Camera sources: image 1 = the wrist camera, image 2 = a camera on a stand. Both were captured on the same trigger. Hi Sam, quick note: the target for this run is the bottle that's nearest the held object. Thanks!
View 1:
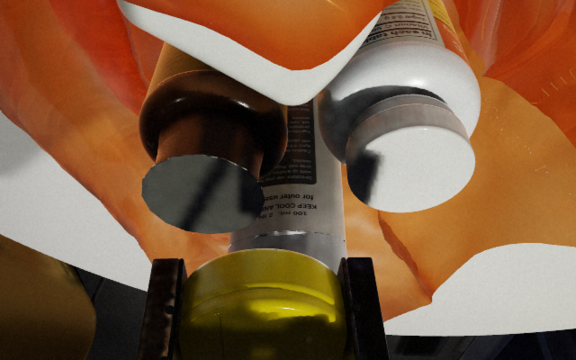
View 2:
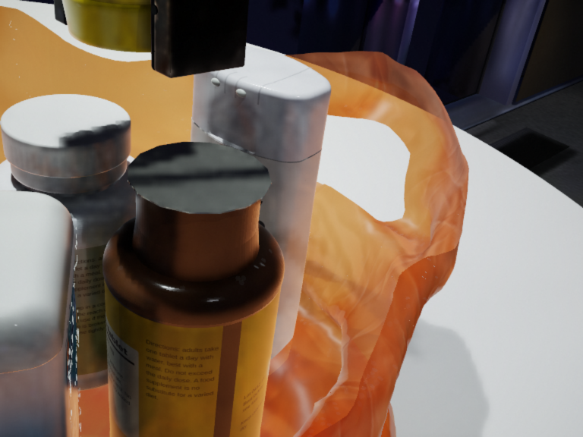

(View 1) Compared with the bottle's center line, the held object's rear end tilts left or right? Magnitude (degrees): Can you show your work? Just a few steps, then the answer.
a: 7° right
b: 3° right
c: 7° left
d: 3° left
Leading end at (262, 297)
10 mm back along its center line: (263, 334)
If it were straight, that would be at (260, 335)
The difference has a component of 1.9 px right
At about 4.2 px/mm, that's 1.9 / 4.2 = 0.5 mm
Its rear end leans asin(0.5 / 10) = 3° that way, so its leading end points left
Answer: b
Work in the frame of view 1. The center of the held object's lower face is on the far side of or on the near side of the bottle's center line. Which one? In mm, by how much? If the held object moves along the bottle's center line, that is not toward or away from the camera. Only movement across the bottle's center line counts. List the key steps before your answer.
View 1: leading end at (262, 297), bottle at (203, 198)
View 2: leading end at (152, 24), bottle at (200, 174)
Let g be the gap along the axis, d the offset away from view 1's camera, and s the offset to the right in view 1
s ≈ 19.0 mm
In view 1 it looks 22.4 mm out along the axis: 0.77 g + 0.63 d - 0.05 s = 22.4
In view 2 it looks -13.5 mm across the axis (right is positive): 0.84 d - 0.54 s = -13.5
Solving: g = 33.5 mm, d = -3.9 mm
Answer: 3.9 mm to the near side
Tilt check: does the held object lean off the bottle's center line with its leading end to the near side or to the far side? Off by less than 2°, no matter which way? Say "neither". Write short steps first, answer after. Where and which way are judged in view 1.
If it were straight, the held object would be seen about 62° from end-on
It's seen about 58° from end-on
Its rear end leans 62 - 58 = 4° to the near side, so its leading end points to the far side
Answer: far side
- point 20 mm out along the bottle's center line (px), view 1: (194, 254)
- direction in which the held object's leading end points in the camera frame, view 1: [-0.05, -0.69, 0.72]
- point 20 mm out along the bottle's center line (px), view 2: (204, 102)
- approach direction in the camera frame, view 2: [-0.12, 0.83, 0.54]
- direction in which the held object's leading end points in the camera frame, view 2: [-0.03, 0.83, 0.55]
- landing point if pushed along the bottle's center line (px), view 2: (151, 145)
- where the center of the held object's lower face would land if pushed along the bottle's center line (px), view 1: (267, 196)
